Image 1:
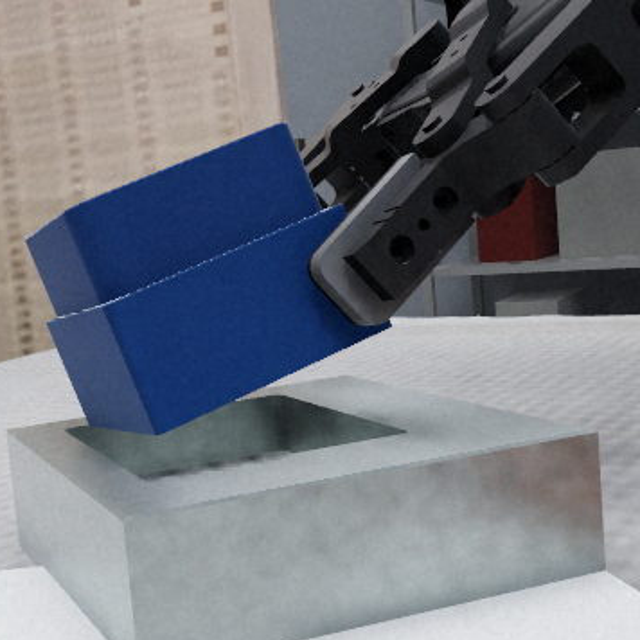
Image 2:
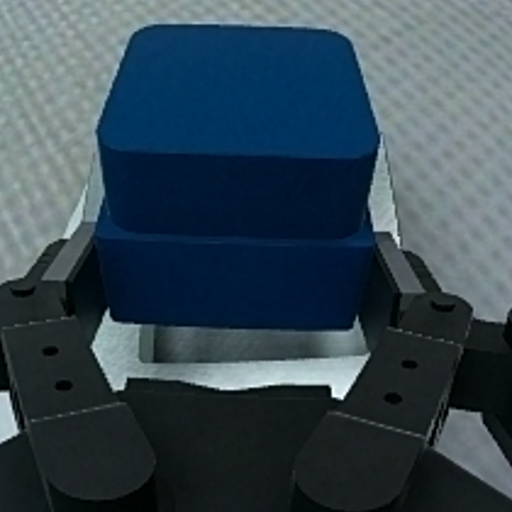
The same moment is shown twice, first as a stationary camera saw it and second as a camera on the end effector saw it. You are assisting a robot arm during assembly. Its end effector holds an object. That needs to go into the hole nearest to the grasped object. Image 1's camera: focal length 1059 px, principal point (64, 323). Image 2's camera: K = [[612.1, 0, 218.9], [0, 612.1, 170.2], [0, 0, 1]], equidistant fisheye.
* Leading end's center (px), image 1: (228, 379)
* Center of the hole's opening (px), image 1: (221, 430)
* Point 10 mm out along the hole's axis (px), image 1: (217, 393)
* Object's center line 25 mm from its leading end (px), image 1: (191, 290)
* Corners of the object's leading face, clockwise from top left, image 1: (87, 426), (280, 337), (396, 324), (159, 435)
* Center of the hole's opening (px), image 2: (252, 257)
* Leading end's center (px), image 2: (235, 241)
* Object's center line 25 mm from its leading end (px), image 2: (237, 174)
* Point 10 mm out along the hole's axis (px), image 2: (249, 241)
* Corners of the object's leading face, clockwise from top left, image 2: (141, 169), (333, 175), (355, 331), (108, 322)
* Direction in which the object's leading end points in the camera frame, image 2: [-0.01, 0.78, 0.62]
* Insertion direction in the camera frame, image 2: [0.14, 0.59, 0.79]
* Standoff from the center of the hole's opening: 13.7 mm
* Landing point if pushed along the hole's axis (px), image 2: (240, 262)
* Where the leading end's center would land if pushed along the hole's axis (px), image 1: (233, 432)
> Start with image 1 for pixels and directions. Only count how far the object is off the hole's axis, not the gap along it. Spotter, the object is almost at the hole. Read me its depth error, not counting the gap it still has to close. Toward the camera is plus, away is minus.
+2.9 mm
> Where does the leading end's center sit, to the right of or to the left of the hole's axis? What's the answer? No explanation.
Right
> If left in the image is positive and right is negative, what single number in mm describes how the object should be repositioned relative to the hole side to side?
+3.0 mm
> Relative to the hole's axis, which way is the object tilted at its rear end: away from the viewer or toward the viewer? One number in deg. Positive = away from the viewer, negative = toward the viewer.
1
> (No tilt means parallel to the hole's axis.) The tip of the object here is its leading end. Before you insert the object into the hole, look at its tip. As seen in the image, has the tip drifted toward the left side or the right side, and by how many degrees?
The right side, 17 degrees
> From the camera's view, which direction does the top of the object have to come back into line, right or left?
Right
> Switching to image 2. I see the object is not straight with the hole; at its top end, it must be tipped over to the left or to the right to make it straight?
It must be tipped to the left.
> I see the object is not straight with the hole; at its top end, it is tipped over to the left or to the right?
It is tipped to the right.
